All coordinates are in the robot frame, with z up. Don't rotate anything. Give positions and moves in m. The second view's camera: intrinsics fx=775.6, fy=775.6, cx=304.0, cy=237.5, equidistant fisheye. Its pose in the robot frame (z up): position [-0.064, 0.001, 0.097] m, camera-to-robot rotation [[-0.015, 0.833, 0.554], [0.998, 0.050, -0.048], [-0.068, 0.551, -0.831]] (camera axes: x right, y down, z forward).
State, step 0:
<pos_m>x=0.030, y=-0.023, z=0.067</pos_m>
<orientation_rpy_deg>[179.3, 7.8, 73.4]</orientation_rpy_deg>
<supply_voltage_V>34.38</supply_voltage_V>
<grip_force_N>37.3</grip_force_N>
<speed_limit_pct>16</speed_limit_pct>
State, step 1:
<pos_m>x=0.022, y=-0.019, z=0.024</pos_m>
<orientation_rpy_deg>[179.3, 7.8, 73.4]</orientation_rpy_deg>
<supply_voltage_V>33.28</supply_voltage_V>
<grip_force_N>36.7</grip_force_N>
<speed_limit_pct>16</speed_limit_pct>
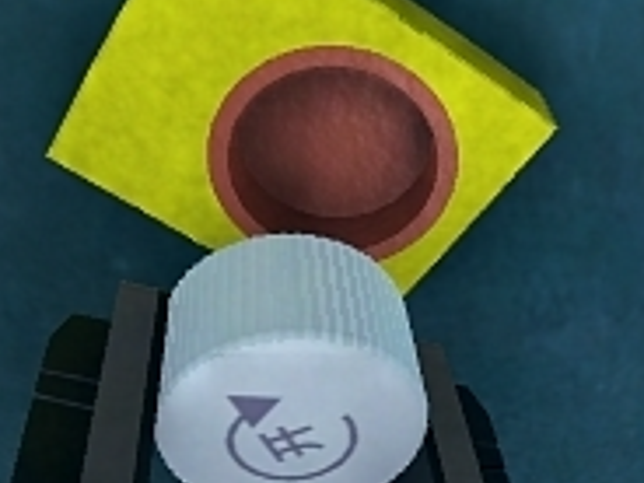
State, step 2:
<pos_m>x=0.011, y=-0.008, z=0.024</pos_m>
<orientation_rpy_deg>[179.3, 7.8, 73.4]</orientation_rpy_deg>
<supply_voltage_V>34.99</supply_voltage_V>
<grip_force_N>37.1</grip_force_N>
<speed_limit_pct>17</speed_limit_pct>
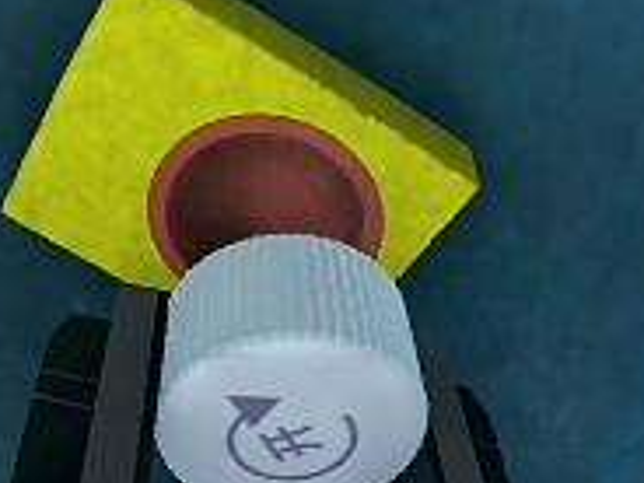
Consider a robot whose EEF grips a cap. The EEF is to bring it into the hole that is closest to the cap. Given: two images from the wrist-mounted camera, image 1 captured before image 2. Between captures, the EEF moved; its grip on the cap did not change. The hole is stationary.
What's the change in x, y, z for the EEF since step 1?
x=-0.011, y=0.011, z=0.000

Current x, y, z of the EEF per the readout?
x=0.011, y=-0.008, z=0.024

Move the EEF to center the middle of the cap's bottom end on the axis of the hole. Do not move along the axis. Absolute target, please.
x=0.013, y=-0.014, z=0.024
